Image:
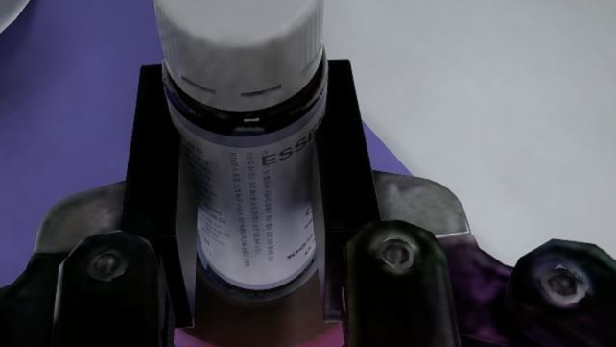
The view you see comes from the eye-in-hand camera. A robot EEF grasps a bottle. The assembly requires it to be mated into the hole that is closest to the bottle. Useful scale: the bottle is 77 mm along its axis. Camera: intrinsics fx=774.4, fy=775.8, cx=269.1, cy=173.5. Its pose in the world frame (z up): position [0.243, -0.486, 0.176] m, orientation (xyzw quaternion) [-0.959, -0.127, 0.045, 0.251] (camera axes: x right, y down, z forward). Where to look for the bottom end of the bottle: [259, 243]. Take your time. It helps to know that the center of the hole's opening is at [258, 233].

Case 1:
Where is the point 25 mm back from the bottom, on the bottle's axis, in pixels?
[254, 184]

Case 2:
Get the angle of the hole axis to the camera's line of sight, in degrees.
25°

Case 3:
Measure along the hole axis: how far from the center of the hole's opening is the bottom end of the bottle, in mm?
1.5 mm

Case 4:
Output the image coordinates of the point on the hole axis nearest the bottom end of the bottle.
[258, 230]

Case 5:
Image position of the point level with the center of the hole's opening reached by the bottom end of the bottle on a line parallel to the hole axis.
[259, 246]

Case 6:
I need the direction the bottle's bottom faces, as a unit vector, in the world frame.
[0.00, -0.01, -1.00]

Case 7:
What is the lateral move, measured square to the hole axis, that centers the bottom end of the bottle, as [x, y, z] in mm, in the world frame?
[-1.1, 2.7, 0.0]

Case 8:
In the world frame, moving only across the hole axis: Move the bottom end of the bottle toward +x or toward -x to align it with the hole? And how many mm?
-x, 1.1 mm

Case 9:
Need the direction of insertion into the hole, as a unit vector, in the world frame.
[0.00, 0.00, -1.00]

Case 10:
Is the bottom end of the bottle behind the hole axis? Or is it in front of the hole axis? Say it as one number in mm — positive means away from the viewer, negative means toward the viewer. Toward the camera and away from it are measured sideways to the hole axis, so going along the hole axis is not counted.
-2.9

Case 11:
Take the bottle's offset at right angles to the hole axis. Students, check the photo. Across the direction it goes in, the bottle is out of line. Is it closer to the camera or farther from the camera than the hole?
Closer

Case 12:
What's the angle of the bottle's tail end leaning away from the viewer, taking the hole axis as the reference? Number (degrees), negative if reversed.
1

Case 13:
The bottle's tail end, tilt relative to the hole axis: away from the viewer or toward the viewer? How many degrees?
away, 1°
